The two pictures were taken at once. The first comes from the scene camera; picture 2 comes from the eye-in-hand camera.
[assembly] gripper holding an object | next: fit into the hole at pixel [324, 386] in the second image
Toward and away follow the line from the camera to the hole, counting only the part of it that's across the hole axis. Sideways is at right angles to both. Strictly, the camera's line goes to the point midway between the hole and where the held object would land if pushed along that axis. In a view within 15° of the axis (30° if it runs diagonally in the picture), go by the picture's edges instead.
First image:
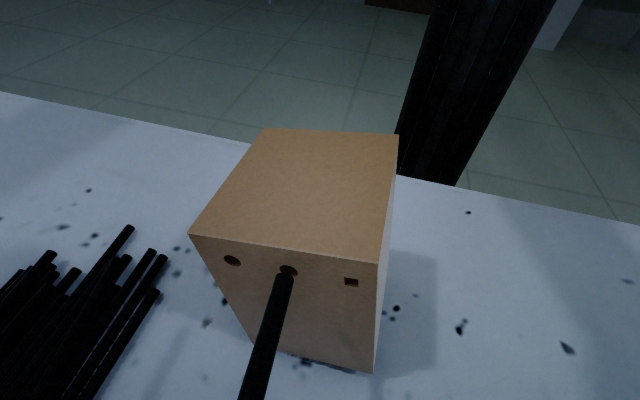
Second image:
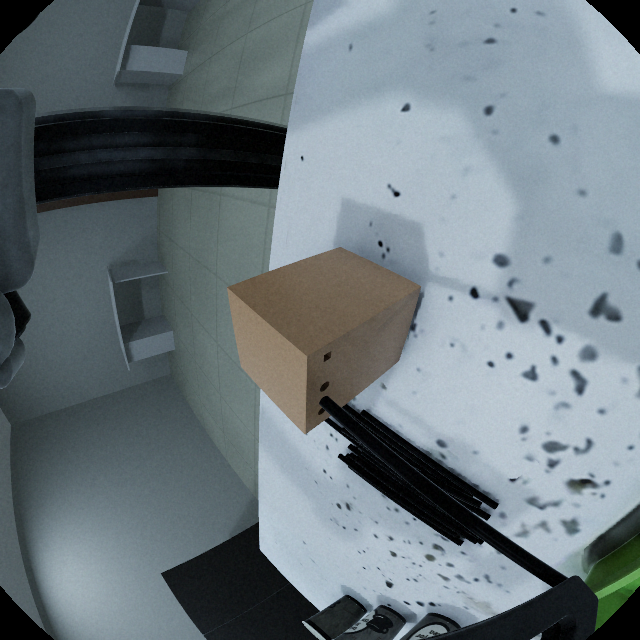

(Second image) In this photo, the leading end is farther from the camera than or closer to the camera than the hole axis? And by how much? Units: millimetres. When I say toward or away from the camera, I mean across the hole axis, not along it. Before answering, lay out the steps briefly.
The second image: leading end at (323, 400), hole at (324, 386)
The first image: leading end at (284, 278), hole at (288, 271)
Let g be the gap along the axis, d the offset away from the second image's camera, and s the offset downward in the second image
s ≈ 4.5 mm
In the second image it looks 3.4 mm out along the axis: 0.9 g + 0.43 d - 0.01 s = 3.4
In the first image it looks -0.2 mm across the axis (right is positive): -0.63 d - 0.78 s = -0.2
Solving: g = 6.3 mm, d = -5.3 mm
Answer: closer, 5.3 mm
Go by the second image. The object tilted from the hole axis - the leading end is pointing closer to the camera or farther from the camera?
farther
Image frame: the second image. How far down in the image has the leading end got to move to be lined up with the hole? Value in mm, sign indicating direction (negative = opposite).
-4.5
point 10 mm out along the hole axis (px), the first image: (275, 303)
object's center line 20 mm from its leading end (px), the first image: (261, 360)
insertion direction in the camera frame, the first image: [0.26, -0.68, 0.69]
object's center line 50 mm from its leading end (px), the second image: (424, 486)
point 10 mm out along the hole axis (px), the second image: (341, 401)
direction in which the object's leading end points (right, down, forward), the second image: [-0.62, -0.40, 0.68]
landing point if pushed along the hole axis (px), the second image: (313, 391)
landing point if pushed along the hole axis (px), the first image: (292, 258)
